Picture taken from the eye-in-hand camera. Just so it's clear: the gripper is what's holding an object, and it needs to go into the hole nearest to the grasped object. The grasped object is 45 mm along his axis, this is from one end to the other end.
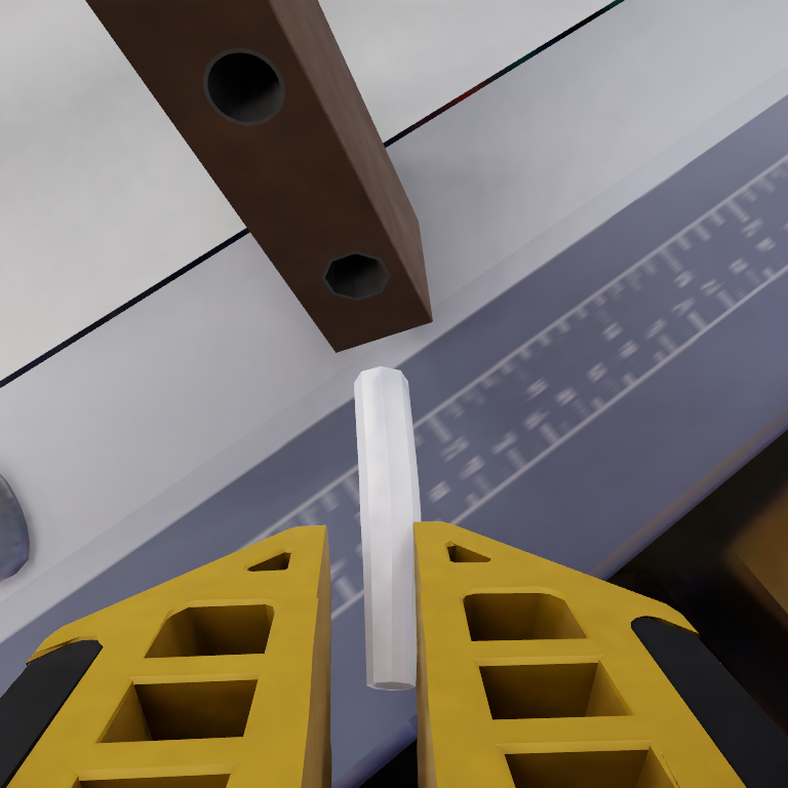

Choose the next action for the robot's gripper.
Tilt the object's rear end 6° closer to the camera, pivoting on its leading end. Move the object 3 mm left and 4 mm farther from the camera. Then slide it straight in.
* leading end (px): [381, 381]
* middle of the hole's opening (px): [356, 276]
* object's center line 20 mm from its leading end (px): [385, 499]
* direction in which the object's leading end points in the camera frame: [-0.04, -0.85, 0.53]
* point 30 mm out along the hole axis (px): [362, 403]
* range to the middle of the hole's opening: 13.2 cm
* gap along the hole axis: 29 mm
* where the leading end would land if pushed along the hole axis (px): [372, 258]
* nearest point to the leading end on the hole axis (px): [362, 399]
